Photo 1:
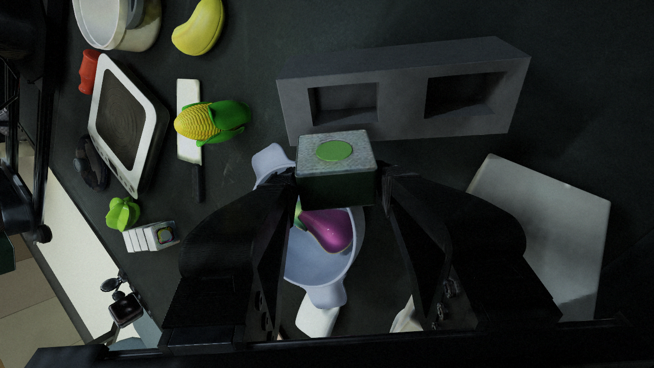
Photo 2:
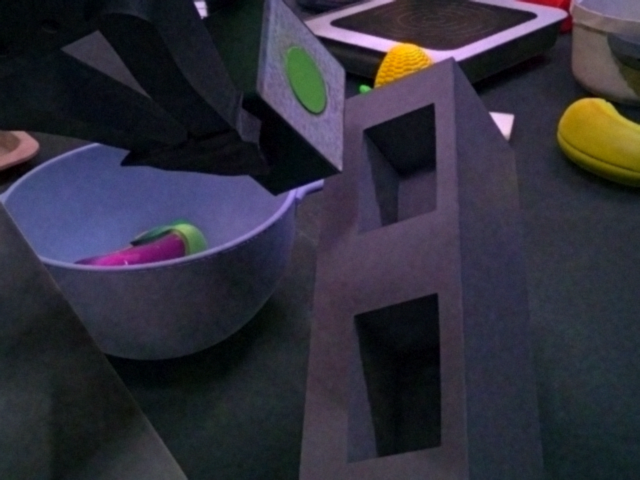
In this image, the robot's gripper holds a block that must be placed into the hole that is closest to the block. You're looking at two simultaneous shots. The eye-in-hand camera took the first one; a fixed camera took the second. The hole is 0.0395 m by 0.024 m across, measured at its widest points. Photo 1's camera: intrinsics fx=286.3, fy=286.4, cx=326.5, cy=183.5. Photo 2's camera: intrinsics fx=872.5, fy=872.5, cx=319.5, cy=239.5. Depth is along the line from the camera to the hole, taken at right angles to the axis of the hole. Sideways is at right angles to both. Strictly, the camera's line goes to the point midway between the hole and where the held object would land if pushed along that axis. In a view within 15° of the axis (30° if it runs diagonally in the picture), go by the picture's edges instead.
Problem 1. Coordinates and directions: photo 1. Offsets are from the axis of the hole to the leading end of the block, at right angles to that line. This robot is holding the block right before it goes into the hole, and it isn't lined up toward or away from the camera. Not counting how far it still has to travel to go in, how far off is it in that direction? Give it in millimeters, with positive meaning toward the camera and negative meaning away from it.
-18.8 mm
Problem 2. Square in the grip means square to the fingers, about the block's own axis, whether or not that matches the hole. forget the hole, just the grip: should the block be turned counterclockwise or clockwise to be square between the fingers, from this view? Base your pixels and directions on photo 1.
clockwise
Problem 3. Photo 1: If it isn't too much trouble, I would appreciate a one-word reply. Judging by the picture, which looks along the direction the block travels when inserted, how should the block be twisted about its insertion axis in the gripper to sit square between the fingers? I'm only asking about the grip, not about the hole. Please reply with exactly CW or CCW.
CW
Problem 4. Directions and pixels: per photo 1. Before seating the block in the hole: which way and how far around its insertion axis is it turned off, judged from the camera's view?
clockwise 2°
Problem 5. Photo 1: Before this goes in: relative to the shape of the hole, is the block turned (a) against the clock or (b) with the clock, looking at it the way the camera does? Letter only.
b
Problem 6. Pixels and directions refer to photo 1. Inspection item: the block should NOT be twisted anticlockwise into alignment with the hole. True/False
False
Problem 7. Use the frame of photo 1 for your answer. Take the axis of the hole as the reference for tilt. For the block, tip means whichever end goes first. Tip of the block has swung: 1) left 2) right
1
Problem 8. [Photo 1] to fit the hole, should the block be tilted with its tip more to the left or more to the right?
right
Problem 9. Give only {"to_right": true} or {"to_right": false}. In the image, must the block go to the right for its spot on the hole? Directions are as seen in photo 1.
{"to_right": true}
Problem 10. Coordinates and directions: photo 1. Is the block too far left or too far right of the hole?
left
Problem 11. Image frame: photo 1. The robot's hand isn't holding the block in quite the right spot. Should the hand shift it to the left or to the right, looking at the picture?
It should shift it to the right.
